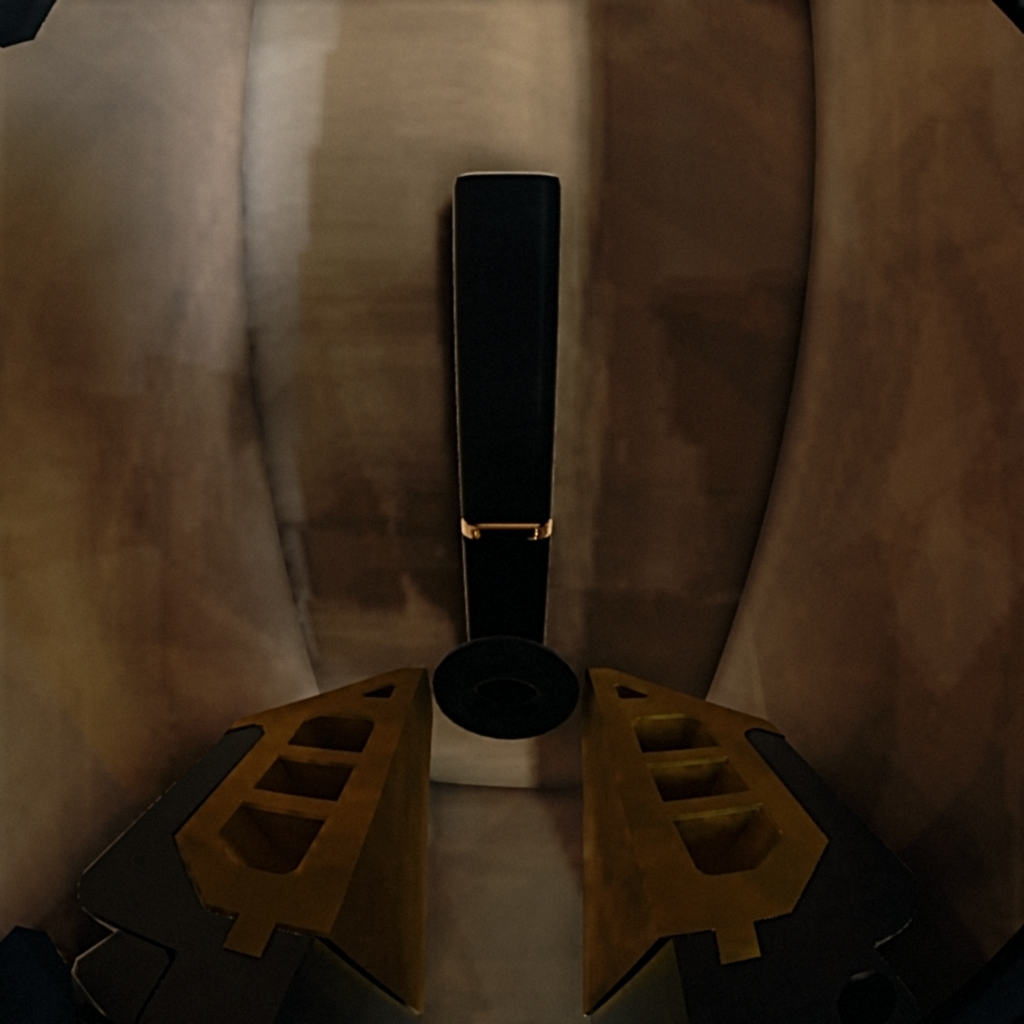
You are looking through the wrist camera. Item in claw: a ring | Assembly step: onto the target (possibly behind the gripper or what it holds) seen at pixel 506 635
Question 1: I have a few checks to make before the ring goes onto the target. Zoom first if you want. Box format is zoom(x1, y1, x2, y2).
zoom(370, 410, 810, 850)
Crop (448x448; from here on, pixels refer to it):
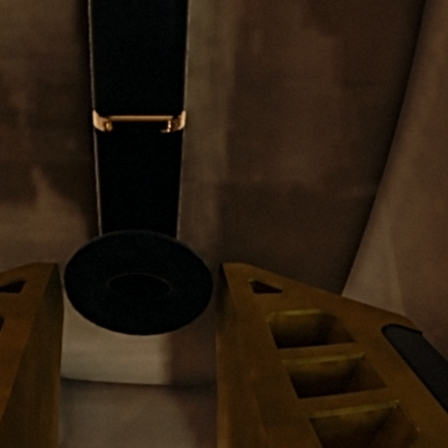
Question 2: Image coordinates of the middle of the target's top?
(138, 229)
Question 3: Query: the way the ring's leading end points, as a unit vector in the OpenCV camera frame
[0.01, -0.55, 0.84]
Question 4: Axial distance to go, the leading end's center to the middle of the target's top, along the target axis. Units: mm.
4.3 mm
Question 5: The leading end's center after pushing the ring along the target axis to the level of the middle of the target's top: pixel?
(139, 257)
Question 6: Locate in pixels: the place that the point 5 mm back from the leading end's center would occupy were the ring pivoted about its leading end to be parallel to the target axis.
(138, 293)
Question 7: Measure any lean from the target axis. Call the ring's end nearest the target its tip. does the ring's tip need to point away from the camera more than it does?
yes
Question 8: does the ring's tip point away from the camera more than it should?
no
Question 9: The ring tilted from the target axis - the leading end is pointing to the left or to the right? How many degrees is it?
0 deg
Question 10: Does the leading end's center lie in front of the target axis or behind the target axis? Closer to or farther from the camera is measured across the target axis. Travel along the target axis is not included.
behind
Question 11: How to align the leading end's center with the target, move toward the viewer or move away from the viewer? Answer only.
toward
